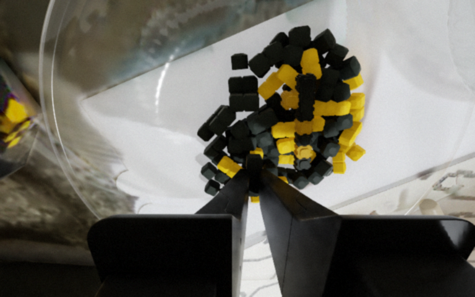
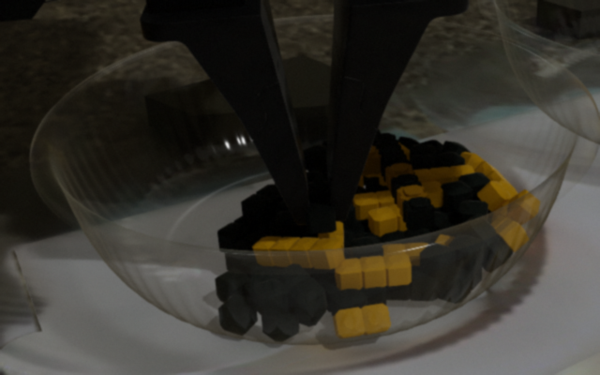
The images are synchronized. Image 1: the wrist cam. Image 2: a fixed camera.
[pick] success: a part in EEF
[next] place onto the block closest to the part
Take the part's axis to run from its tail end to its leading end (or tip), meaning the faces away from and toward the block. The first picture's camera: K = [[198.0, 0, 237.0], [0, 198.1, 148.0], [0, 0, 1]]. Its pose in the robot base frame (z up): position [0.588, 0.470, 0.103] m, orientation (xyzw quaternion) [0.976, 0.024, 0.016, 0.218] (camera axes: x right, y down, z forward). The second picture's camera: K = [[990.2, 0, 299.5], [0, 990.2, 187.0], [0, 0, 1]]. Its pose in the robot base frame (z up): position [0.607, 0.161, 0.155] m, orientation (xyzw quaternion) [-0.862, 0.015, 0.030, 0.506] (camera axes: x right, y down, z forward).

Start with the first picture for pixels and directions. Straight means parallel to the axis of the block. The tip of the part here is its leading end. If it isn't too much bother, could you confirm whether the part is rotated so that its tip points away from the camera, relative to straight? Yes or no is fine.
Yes
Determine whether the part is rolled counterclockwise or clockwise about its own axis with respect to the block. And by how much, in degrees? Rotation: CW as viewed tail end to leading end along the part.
3° counterclockwise
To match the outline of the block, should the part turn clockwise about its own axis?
Yes
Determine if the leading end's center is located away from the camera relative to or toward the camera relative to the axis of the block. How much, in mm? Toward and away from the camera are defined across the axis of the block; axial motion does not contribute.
2.1 mm away
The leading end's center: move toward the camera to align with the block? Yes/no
Yes
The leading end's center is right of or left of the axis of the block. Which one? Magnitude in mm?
3.0 mm left
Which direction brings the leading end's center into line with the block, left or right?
Right
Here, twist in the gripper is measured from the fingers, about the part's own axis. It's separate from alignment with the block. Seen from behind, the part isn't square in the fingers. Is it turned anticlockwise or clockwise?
clockwise
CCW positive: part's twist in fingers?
-2°
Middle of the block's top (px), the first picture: [256, 162]
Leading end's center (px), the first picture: [252, 172]
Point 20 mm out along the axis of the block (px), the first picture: [260, 182]
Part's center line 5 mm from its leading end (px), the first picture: [253, 176]
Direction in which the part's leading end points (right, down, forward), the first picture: [-0.01, -0.31, 0.95]
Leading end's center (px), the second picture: [321, 216]
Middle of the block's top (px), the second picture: [330, 231]
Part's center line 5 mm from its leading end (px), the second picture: [319, 201]
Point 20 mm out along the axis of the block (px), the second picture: [326, 172]
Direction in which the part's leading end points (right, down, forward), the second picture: [0.09, 0.92, 0.38]
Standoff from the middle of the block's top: 7.0 mm
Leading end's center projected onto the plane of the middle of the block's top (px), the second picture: [322, 237]
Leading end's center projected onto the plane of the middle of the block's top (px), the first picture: [251, 166]
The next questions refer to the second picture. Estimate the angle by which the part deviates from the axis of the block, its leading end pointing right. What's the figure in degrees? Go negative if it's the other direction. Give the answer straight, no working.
+1
